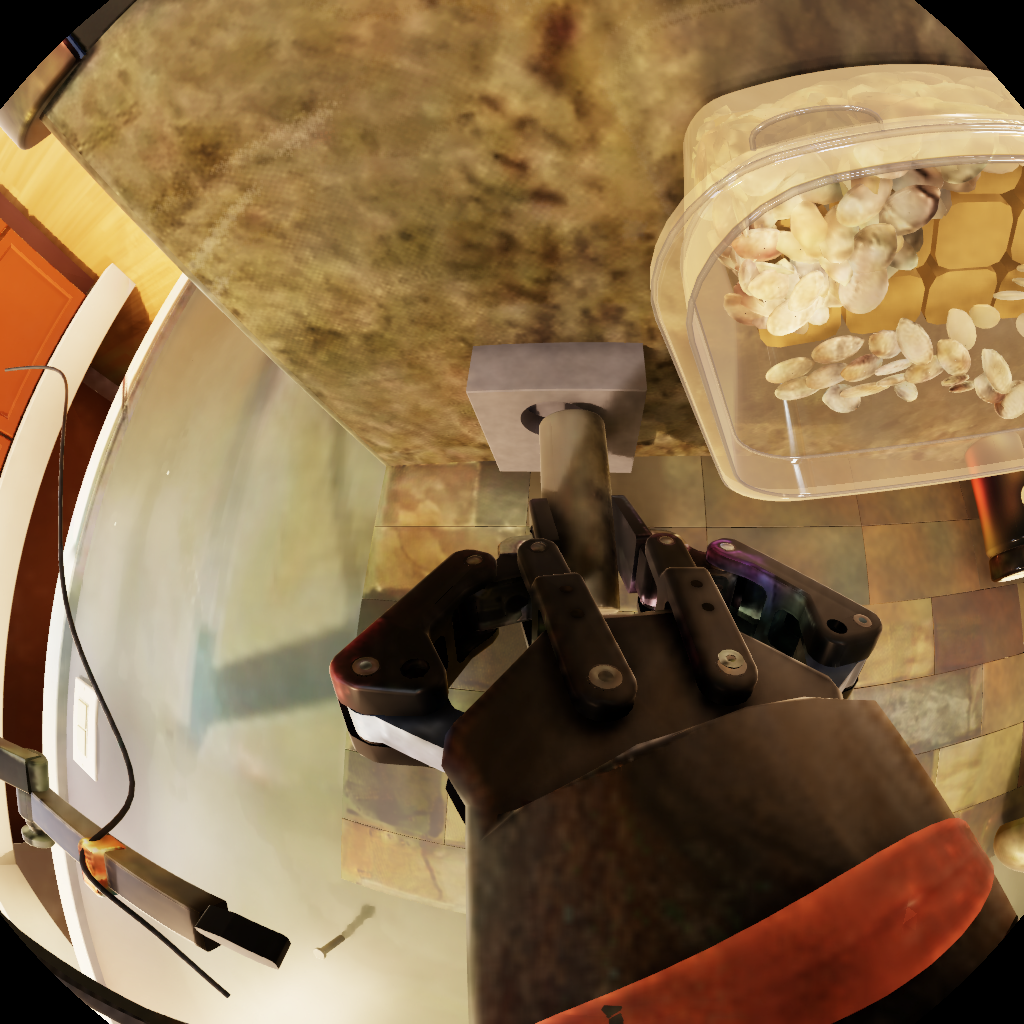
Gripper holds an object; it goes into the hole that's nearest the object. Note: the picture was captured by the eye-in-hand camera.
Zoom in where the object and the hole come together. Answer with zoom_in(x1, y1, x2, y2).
zoom_in(430, 300, 710, 580)
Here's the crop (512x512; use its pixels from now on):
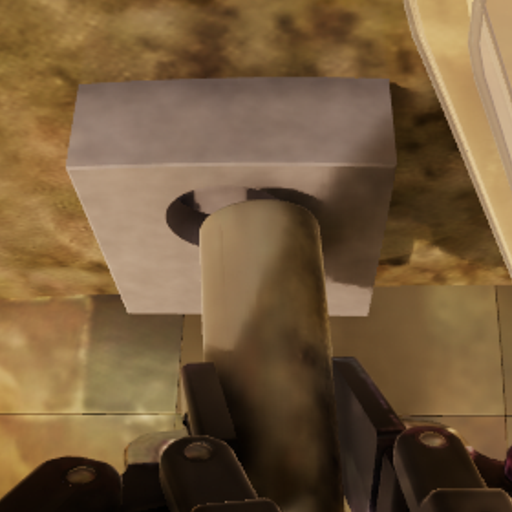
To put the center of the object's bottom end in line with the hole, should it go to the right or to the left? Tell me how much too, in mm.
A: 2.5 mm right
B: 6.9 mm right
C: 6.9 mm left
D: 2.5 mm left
C
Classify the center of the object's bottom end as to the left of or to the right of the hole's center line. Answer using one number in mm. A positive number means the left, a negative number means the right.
-6.9
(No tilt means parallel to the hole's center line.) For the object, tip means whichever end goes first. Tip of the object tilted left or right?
Left
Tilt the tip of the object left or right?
Right
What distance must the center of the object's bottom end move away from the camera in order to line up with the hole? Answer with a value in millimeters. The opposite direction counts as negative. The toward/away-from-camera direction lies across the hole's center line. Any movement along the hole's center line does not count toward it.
3.5
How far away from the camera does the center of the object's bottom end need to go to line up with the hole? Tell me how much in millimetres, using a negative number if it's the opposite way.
3.5
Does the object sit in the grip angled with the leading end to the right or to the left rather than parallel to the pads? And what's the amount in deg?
Right, 2 degrees
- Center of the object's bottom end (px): (259, 229)
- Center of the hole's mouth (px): (229, 220)
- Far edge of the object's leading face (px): (257, 258)
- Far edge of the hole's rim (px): (229, 251)
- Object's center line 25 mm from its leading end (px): (266, 328)
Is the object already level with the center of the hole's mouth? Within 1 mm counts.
No
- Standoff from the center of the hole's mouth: 4.3 mm
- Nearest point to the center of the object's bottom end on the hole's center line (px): (229, 236)
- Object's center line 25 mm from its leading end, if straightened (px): (256, 329)
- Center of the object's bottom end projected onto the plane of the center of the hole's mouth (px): (259, 213)
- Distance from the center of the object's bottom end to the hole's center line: 7.8 mm
